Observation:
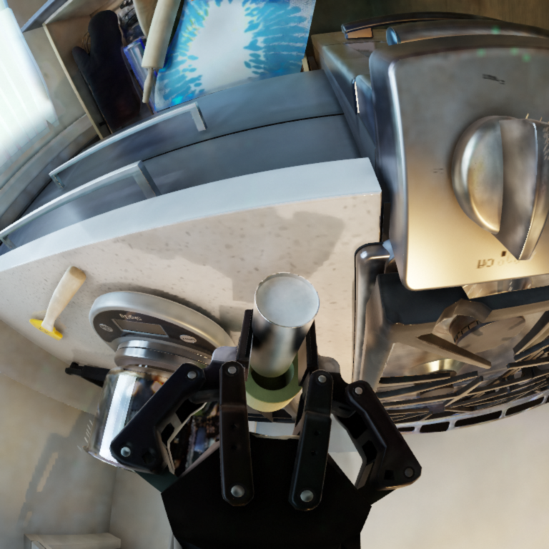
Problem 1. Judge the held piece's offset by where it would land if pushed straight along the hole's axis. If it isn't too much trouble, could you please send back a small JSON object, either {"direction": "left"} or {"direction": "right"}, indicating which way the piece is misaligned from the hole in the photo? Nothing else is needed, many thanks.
{"direction": "left"}
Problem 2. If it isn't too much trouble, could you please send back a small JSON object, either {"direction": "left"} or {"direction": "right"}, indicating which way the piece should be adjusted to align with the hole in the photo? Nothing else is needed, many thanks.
{"direction": "right"}
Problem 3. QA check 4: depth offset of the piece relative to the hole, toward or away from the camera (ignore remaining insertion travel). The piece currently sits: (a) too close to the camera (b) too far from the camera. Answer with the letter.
b
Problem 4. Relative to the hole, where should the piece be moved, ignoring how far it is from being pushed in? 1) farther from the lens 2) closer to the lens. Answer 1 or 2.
2
